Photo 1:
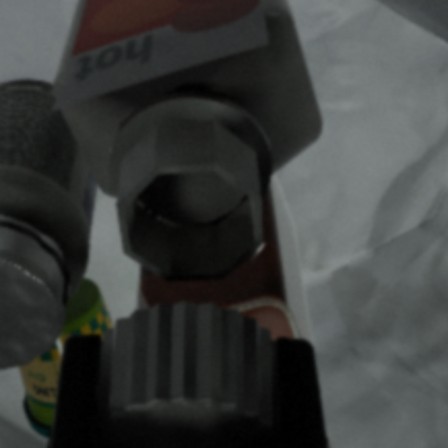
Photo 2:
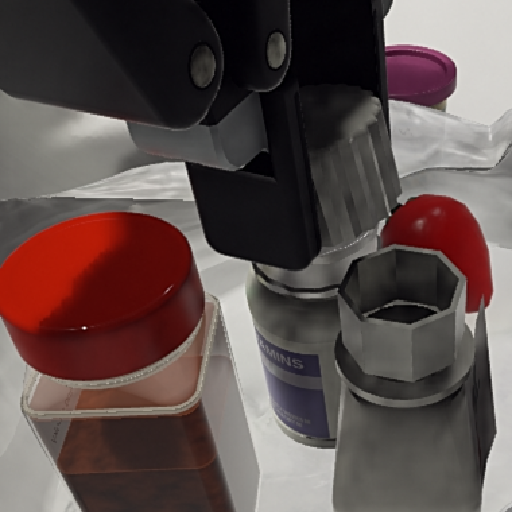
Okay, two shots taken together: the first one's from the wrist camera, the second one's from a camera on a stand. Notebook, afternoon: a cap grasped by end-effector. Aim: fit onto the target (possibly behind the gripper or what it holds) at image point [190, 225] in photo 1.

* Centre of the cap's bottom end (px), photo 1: [188, 357]
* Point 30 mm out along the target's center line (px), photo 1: [191, 340]
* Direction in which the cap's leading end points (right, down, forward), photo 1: [0.03, -0.86, 0.51]
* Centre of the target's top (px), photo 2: [402, 284]
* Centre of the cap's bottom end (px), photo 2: [322, 204]
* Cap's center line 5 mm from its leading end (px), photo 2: [315, 183]
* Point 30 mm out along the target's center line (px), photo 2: [399, 163]
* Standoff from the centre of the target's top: 17 mm
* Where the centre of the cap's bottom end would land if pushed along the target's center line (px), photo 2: [329, 267]
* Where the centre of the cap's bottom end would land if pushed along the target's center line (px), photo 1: [188, 296]
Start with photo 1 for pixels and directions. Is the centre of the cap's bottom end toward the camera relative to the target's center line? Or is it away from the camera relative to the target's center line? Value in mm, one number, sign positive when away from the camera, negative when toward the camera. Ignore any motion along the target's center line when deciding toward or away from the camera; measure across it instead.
+17
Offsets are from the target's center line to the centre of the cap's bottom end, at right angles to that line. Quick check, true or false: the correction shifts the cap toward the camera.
True
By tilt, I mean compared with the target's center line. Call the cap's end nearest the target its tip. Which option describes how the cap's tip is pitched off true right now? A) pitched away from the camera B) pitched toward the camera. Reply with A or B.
B
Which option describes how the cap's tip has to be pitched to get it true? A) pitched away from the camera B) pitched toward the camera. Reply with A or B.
A
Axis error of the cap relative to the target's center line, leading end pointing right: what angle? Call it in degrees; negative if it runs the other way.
+1
